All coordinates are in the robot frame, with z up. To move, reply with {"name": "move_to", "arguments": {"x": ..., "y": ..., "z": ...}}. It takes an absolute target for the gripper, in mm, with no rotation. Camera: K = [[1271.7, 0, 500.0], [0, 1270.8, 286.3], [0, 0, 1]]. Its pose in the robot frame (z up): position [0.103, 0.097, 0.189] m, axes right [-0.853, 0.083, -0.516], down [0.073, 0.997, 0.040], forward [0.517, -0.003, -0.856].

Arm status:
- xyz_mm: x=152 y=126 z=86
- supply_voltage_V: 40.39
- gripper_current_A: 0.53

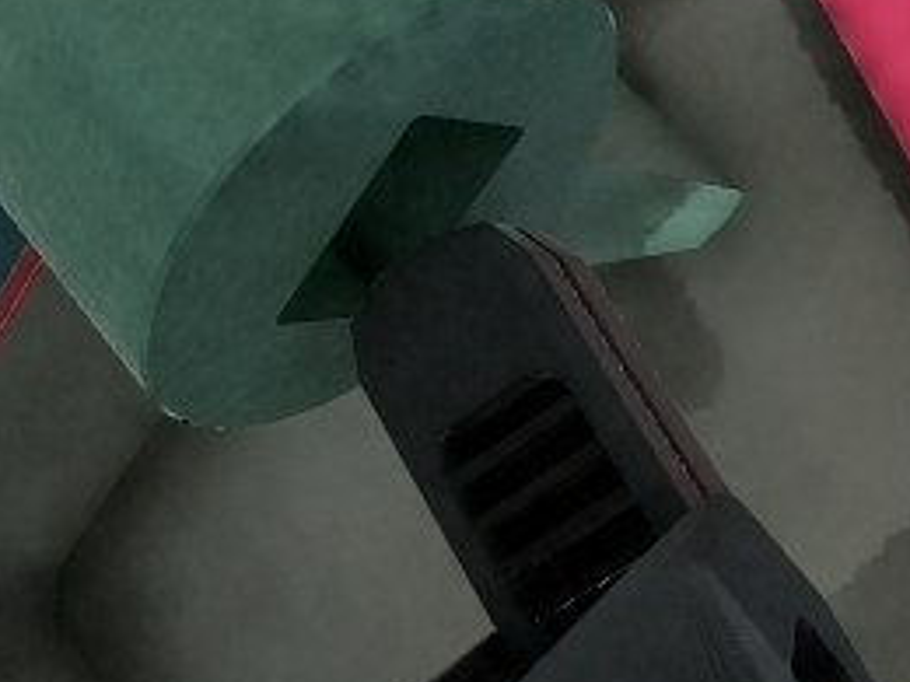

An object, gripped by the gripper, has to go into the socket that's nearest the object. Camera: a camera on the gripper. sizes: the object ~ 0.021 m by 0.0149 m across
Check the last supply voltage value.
40.39 V
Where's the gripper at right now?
x=152 y=126 z=86
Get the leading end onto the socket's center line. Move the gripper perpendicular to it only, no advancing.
{"name": "move_to", "arguments": {"x": 152, "y": 126, "z": 86}}
